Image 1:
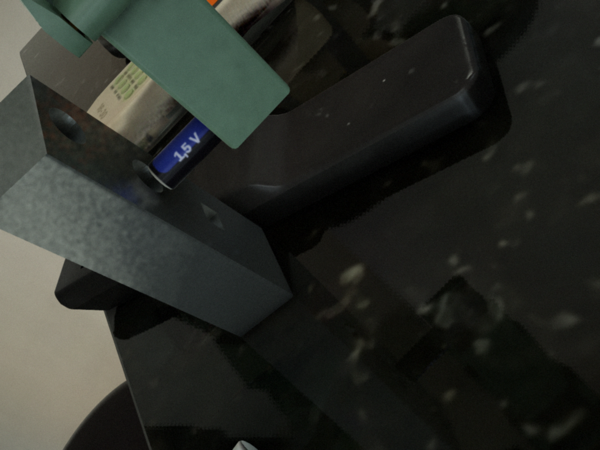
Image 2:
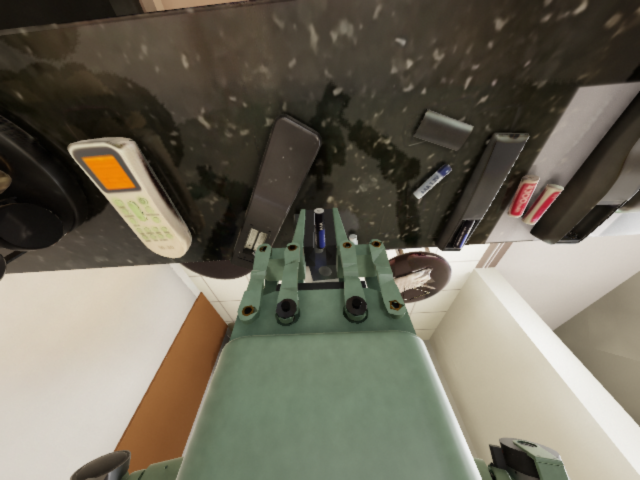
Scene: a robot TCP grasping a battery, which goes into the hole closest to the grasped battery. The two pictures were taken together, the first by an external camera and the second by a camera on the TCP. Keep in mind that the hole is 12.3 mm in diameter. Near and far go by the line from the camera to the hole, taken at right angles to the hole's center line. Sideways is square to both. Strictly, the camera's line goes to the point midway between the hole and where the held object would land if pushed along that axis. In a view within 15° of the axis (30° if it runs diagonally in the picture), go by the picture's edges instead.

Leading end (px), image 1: (159, 178)
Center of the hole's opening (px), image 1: (147, 176)
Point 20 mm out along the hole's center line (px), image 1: (197, 132)
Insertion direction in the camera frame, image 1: [-0.76, 0.61, 0.24]
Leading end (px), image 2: (320, 246)
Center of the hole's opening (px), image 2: (317, 249)
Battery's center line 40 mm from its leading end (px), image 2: (319, 213)
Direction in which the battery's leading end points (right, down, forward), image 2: [0.04, 0.77, 0.63]
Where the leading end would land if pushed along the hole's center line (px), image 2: (320, 248)
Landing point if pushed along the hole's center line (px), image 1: (152, 184)
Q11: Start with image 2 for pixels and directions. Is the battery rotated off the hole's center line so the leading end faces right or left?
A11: Right
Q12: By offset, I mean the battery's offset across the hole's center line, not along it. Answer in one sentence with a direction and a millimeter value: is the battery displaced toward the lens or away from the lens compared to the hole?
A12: It is displaced 2.1 mm away from the lens.
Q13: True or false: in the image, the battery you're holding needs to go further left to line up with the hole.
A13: True
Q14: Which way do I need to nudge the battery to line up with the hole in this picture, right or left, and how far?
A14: Left, 2.7 mm
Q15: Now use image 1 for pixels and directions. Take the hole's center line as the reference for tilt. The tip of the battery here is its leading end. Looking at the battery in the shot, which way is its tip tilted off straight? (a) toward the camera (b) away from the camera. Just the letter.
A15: a
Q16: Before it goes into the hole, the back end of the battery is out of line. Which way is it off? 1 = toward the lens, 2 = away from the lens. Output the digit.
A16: 2
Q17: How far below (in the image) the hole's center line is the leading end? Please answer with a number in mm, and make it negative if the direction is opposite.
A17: 2.7
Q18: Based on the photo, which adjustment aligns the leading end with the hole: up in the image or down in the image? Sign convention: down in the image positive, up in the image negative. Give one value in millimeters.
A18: -2.7
